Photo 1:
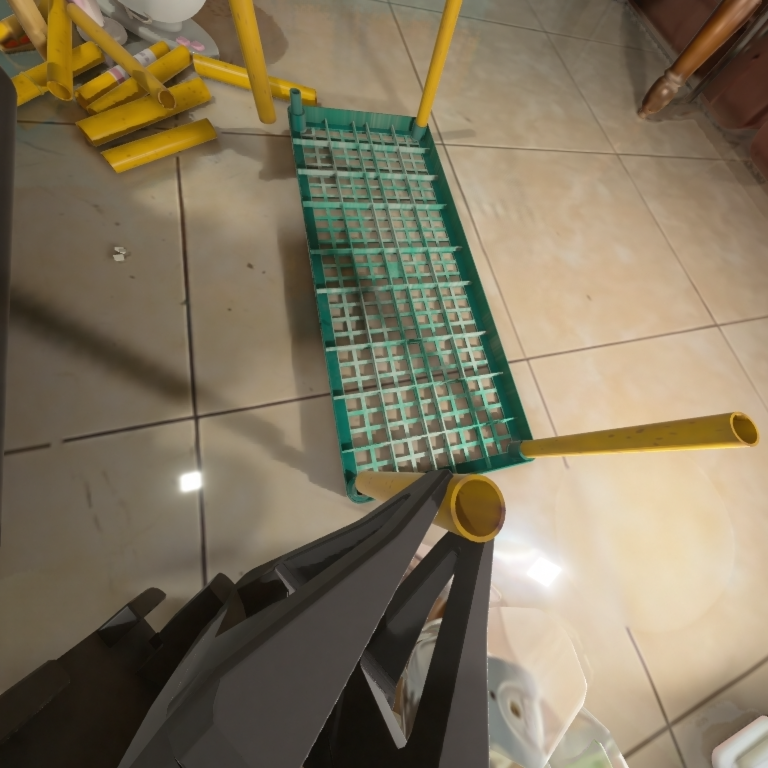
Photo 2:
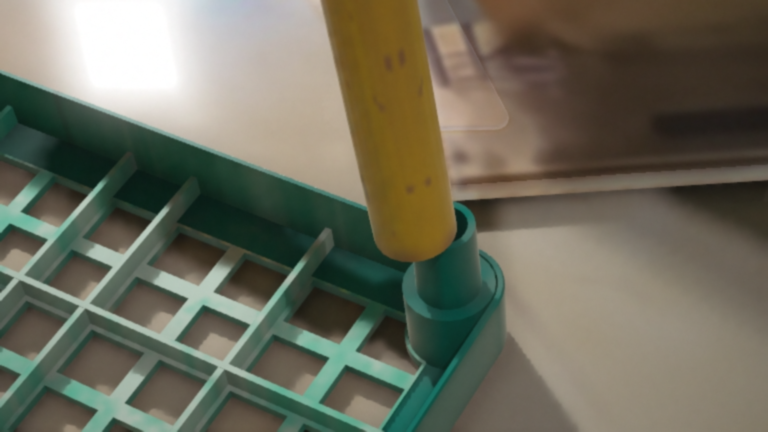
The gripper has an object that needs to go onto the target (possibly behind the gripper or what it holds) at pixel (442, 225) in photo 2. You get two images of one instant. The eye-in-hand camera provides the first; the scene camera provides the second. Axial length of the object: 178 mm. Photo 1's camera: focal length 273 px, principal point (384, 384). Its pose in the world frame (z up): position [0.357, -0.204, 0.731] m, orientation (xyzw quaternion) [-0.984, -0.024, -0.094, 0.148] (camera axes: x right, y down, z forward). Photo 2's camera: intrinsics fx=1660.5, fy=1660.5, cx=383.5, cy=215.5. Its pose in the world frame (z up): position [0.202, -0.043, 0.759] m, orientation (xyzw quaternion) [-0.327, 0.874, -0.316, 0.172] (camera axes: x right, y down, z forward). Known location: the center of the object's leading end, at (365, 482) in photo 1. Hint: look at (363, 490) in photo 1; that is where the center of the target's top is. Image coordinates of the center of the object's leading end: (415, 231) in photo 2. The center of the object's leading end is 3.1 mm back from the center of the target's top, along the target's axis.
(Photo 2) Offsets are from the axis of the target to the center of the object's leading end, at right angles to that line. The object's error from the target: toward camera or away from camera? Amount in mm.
Toward camera, 4 mm.

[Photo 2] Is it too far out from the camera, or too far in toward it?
Too far in toward the camera, 4 mm.

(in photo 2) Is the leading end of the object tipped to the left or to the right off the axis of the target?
Right

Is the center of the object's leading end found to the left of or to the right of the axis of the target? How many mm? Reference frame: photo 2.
7 mm left

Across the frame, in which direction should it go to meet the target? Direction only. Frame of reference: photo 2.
right

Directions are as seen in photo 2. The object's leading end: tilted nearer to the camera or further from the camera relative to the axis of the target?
Nearer
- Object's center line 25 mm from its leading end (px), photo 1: (371, 483)
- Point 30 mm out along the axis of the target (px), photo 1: (367, 493)
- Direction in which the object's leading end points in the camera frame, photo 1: [-0.26, 0.29, 0.92]
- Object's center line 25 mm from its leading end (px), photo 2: (399, 154)
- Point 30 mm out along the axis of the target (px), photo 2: (433, 136)
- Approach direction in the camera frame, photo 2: [0.09, 0.66, 0.74]
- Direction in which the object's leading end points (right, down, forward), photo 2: [0.15, 0.69, 0.71]
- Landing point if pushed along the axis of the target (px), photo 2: (416, 239)
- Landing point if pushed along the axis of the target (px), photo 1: (365, 482)

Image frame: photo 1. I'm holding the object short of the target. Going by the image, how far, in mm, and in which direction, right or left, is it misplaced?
2 mm, right

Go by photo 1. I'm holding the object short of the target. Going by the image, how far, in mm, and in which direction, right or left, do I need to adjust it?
2 mm, left
